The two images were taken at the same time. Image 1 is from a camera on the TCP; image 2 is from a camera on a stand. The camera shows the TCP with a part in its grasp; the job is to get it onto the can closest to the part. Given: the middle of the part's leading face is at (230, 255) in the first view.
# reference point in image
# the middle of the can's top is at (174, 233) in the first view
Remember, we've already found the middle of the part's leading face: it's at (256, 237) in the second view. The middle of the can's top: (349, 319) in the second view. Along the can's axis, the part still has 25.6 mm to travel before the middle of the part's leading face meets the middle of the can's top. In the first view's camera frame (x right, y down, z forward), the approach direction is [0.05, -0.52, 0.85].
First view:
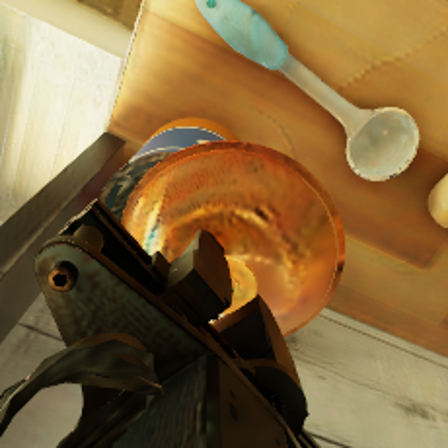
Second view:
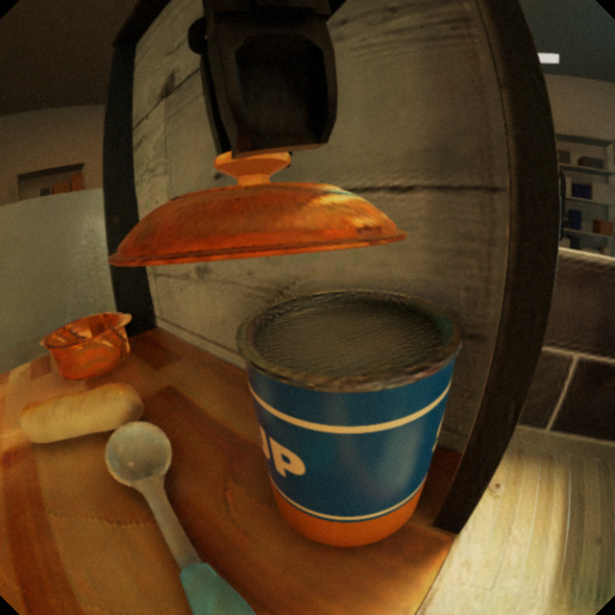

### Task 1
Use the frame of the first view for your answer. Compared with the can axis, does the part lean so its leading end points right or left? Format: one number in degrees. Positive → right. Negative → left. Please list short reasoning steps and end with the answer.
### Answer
Leading end at (230, 255)
10 mm back along its center line: (228, 268)
If it were straight, that would be at (229, 267)
The difference has a component of 0.5 px left
At about 2.79 px/mm, that's 0.5 / 2.79 = 0.2 mm
Its back end leans asin(0.2 / 10) = 1° that way, so its leading end points right
=> 1
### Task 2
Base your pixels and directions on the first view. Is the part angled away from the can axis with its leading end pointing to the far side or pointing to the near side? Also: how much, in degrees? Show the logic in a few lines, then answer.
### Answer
If it were straight, the part would be seen about 25° from end-on
It's seen about 27° from end-on
Its back end leans 27 - 25 = 2° to the far side, so its leading end points to the near side
=> 2° to the near side
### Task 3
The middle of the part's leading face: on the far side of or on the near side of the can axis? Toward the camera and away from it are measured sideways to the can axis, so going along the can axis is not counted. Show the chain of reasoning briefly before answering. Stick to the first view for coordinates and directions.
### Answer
The first view: leading end at (230, 255), can at (174, 233)
The second view: leading end at (256, 237), can at (349, 319)
Let g be the gap along the axis, d the offset away from the first view's camera, and s the offset to the right in the first view
s ≈ 24.0 mm
In the first view it looks -0.6 mm out along the axis: 0.42 g + 0.9 d - 0.12 s = -0.6
In the second view it looks 24.0 mm out along the axis: 0.93 g + 0.34 d + 0.14 s = 24.0
Solving: g = 25.6 mm, d = -9.4 mm
=> near side
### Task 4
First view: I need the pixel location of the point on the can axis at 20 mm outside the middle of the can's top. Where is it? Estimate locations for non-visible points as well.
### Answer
(166, 253)
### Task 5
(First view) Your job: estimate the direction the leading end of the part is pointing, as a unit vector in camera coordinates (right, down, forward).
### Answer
[0.08, -0.54, 0.84]
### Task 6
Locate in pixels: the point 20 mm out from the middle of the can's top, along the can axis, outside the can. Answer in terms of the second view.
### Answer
(347, 252)
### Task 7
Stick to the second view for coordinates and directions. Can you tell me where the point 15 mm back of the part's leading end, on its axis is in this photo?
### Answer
(253, 186)
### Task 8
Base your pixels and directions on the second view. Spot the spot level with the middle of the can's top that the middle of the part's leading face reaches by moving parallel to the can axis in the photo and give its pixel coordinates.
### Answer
(266, 319)
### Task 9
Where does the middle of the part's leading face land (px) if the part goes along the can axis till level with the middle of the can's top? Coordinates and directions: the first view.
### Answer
(234, 229)
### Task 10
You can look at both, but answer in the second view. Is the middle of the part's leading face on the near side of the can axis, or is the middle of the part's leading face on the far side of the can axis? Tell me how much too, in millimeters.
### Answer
4.7 mm to the far side
